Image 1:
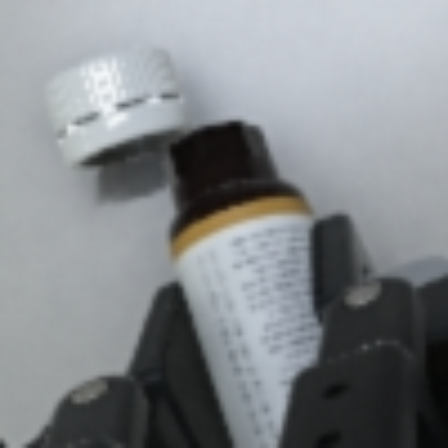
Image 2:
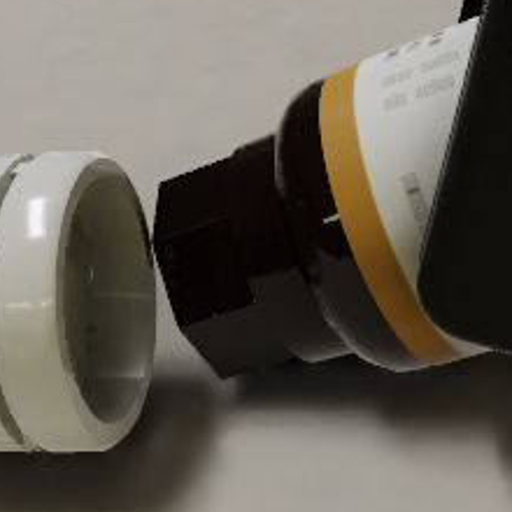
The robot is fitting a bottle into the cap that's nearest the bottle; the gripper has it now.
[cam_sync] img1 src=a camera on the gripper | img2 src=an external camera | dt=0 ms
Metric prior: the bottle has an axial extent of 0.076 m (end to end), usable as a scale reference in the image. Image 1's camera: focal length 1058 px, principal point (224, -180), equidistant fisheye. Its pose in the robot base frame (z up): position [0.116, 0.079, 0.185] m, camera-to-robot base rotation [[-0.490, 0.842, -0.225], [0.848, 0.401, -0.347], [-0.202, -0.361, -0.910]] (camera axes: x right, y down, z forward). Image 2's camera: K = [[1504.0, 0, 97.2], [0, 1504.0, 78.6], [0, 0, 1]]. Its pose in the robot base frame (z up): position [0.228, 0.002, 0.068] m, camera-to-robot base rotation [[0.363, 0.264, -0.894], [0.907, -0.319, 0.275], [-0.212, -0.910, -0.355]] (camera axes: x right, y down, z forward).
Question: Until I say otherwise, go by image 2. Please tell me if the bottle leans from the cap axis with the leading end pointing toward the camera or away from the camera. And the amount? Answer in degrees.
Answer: away, 7.1°

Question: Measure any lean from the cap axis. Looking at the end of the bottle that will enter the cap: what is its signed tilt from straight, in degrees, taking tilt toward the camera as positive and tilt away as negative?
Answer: -7.1°

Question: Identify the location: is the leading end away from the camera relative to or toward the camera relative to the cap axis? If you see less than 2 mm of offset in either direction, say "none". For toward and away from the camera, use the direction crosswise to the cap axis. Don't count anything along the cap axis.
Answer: away

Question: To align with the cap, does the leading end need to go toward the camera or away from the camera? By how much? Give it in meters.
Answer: toward, 0.0130 m

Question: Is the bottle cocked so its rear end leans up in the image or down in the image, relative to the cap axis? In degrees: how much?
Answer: up, 15.2°

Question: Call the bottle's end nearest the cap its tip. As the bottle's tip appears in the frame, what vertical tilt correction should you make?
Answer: Tip tilted up
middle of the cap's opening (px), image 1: (132, 149)
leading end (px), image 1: (211, 146)
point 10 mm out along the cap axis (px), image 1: (151, 204)
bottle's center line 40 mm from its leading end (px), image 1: (287, 362)
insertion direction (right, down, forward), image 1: [-0.34, -0.85, 0.41]
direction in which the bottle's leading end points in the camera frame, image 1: [-0.30, -0.69, 0.66]
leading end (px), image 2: (206, 276)
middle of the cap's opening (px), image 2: (110, 298)
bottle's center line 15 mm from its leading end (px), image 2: (371, 221)
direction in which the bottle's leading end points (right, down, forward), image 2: [-0.84, 0.35, 0.42]
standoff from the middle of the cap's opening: 0.0036 m
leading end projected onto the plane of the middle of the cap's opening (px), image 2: (165, 278)
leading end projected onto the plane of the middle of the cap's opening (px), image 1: (204, 127)

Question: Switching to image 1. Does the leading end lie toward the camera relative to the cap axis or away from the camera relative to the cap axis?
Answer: away

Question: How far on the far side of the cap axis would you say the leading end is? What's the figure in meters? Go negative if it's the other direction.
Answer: 0.0027

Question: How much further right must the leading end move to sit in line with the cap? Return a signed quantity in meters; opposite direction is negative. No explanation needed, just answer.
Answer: -0.0128

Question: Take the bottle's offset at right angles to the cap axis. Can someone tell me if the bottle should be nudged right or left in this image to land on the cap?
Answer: It should be nudged left.
